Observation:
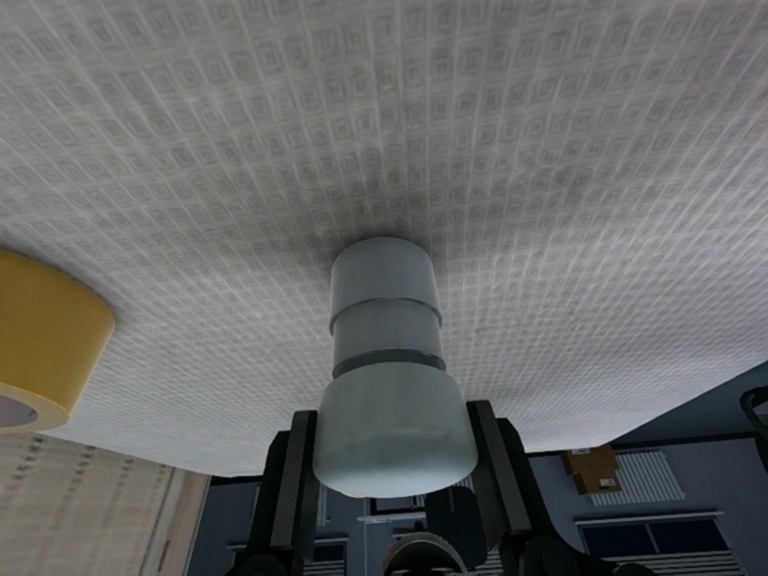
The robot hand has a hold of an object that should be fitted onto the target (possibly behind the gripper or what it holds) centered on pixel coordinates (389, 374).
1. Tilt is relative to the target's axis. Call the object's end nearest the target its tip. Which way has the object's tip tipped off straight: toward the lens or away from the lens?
Away from the lens, by 12°.
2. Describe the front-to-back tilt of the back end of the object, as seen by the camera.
Leaning toward the camera
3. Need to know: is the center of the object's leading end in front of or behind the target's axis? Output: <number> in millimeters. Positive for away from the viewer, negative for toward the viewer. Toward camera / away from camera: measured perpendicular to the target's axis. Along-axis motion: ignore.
-5
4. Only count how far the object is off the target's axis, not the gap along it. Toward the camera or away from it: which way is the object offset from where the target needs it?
Toward
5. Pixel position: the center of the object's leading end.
[391, 404]
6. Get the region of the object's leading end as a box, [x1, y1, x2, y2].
[319, 361, 462, 437]
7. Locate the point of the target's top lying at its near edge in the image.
[387, 348]
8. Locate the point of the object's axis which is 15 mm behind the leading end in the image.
[394, 446]
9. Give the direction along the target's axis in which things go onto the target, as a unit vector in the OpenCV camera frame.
[-0.06, -0.80, 0.60]
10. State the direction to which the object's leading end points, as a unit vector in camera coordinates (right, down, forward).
[-0.05, -0.66, 0.75]
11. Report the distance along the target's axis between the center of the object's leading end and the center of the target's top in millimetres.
13 mm
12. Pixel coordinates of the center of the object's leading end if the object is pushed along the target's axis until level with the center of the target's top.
[389, 369]
